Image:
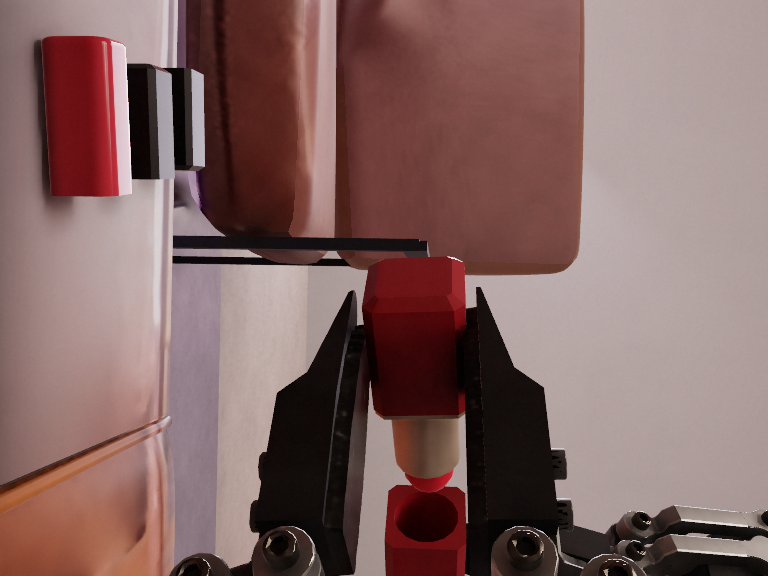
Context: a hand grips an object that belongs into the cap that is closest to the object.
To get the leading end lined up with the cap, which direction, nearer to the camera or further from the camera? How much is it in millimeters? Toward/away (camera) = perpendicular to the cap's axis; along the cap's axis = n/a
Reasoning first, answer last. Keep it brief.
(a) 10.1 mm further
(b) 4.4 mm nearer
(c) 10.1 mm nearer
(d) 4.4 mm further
Leading end at (429, 483), cap at (426, 516)
Gap along the axis ≈ 17.1 mm
Pushed straight in, it lands at (429, 529)
Its miss has a component of 13.6 px nearer to the camera
Scale that way ≈ 3.11 px/mm
Offset = 13.6 / 3.11 = 4.4 mm
So: d
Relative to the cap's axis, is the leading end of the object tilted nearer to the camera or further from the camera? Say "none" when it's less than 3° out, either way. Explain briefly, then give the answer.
Leading end at (429, 483)
50 mm back along its center line: (417, 313)
If it were straight, that would be at (432, 318)
The difference has a component of 4.9 px further from the camera
At about 2.82 px/mm, that's 4.9 / 2.82 = 1.7 mm
Its rear end leans asin(1.7 / 50) = 2° that way, so its leading end points nearer to the camera
So: none
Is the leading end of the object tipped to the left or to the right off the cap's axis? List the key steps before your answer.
Leading end at (429, 483)
50 mm back along its center line: (417, 313)
If it were straight, that would be at (432, 318)
The difference has a component of 15.3 px to the left
At about 4.76 px/mm, that's 15.3 / 4.76 = 3.2 mm
Its rear end leans asin(3.2 / 50) = 4° that way, so its leading end points to the right
So: Right
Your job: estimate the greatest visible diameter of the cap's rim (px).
64 px
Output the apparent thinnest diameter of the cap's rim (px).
50 px
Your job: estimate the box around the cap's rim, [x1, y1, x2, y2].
[394, 491, 457, 542]
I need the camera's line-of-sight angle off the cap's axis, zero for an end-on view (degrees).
40°
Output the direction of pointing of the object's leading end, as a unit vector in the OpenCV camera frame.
[0.08, 0.84, 0.53]
